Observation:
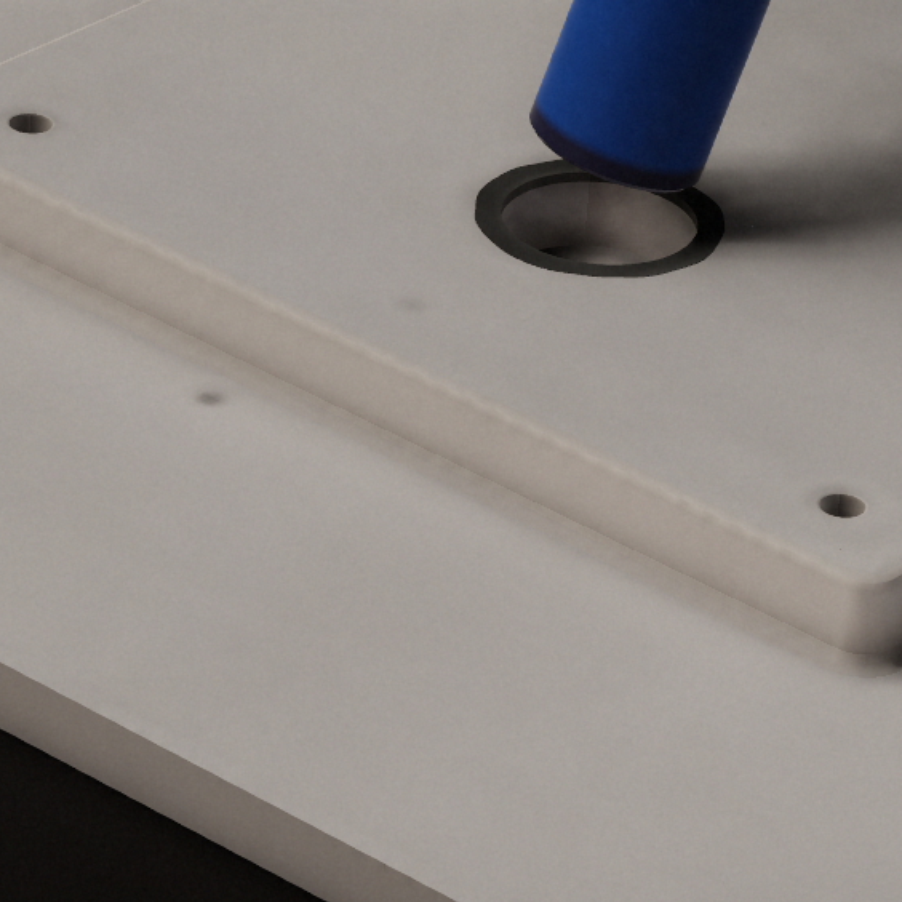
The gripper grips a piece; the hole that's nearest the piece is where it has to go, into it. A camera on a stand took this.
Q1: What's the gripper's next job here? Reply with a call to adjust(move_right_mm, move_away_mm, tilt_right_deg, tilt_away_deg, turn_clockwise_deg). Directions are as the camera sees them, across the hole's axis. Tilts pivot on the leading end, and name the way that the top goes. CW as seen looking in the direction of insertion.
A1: adjust(-0.7, -2.2, -15, -5, 0)
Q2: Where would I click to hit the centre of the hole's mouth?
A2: [599, 218]
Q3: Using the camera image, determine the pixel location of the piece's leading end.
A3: [613, 149]
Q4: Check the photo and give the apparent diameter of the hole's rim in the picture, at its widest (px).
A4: 198
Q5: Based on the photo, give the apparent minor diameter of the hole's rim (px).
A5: 91
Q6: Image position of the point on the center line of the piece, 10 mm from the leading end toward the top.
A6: [652, 48]
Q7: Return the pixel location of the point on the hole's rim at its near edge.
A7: [595, 264]
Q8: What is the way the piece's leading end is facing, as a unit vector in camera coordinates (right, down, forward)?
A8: [-0.35, 0.84, 0.41]
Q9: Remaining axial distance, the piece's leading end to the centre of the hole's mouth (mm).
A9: 6 mm
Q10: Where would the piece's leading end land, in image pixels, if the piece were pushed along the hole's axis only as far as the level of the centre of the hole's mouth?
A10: [608, 207]
